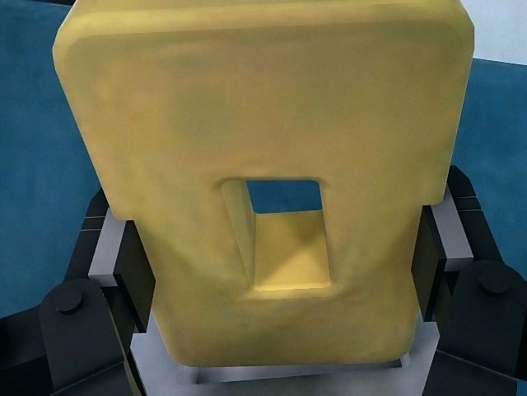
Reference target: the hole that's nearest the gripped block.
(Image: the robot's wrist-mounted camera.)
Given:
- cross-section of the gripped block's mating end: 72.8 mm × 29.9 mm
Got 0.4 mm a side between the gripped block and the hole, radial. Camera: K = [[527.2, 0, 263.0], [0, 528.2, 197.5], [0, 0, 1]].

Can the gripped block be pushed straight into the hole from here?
No. Swing the gripped block's rear end 5 degrees left and 11 degrees away from the camera, pivoting on its leading end. Then push it straight in.
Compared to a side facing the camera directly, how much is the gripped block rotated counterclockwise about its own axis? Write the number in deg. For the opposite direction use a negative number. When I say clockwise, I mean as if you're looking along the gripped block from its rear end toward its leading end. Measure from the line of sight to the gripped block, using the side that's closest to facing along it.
-1
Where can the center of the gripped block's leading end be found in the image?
(286, 326)
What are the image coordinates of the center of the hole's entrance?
(289, 337)
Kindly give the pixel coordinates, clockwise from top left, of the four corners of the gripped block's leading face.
(195, 291), (376, 286), (391, 365), (185, 370)
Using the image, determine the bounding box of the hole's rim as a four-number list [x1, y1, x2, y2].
[174, 293, 412, 386]
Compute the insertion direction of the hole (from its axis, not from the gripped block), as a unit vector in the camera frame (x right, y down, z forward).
[0.15, 0.82, 0.55]
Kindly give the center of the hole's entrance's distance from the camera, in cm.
18.1 cm
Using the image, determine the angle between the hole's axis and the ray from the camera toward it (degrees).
41 degrees
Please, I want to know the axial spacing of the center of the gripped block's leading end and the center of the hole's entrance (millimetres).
5.6 mm
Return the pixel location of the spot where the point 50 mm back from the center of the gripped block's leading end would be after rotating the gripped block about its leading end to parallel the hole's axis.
(262, 200)
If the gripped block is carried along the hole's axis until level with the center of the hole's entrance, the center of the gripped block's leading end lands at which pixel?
(288, 337)
